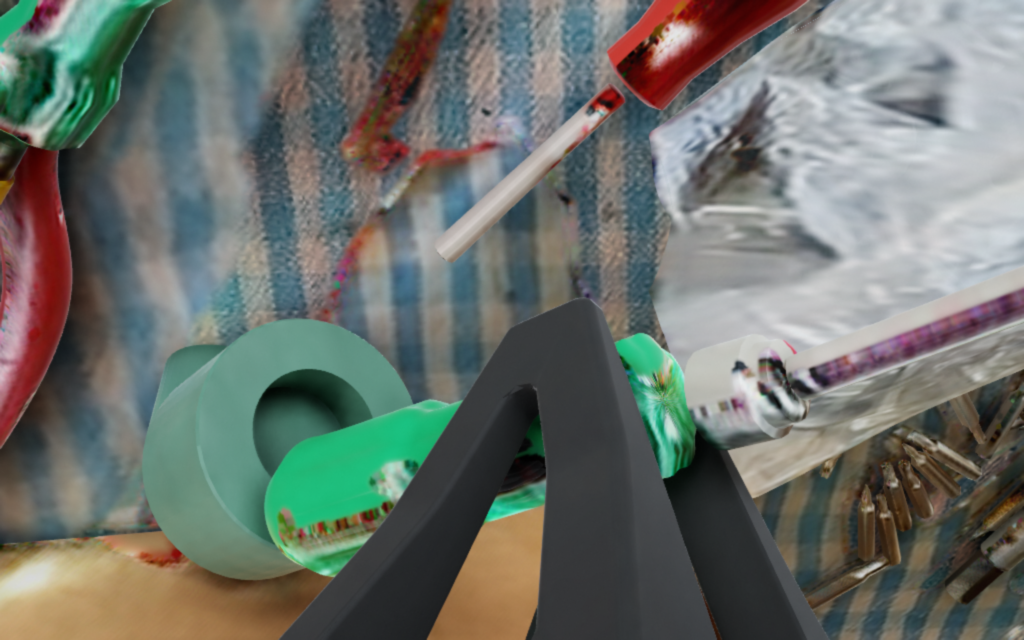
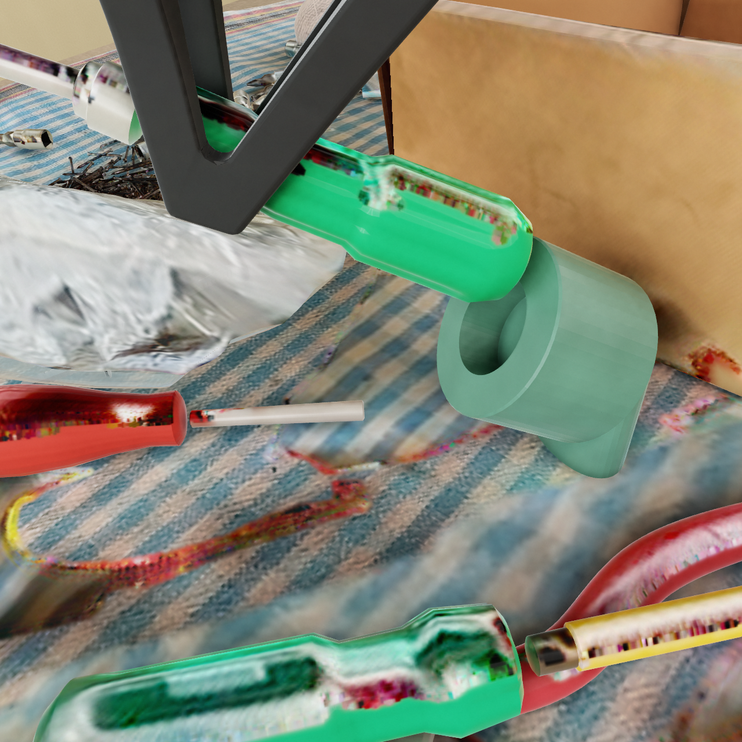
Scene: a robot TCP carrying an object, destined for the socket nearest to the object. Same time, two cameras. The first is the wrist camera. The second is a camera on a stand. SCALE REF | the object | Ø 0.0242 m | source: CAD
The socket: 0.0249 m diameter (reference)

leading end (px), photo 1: (305, 514)
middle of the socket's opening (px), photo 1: (316, 433)
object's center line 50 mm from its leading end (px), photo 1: (511, 445)
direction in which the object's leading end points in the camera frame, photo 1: [-0.72, 0.31, 0.62]
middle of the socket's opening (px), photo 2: (490, 324)
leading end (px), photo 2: (515, 260)
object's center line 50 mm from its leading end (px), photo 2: (303, 184)
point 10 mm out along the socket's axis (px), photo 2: (456, 312)
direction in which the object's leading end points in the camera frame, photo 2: [0.93, 0.28, 0.24]
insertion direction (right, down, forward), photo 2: [0.86, 0.24, 0.44]
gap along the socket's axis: 3.8 mm
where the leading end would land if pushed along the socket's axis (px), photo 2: (528, 266)
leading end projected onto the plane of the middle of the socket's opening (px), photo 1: (296, 518)
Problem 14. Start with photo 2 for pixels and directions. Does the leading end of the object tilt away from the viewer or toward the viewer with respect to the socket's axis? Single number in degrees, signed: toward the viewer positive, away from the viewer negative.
12.2
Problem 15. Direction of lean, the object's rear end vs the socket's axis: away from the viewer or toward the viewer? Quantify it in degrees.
away, 12.2 deg
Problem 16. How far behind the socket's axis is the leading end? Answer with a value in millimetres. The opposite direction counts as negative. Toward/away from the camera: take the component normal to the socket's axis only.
-5.0
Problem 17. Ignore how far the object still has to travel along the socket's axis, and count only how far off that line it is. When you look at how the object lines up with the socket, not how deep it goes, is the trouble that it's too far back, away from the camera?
No
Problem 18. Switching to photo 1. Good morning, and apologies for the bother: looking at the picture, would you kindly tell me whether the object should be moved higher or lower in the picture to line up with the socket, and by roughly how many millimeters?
Higher, by 12.3 mm
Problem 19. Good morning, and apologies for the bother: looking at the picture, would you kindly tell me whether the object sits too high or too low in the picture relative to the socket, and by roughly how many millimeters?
Too low, by 12.3 mm
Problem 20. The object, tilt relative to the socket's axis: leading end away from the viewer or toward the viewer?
toward
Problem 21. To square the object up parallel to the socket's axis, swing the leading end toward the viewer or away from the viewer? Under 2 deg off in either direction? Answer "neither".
away
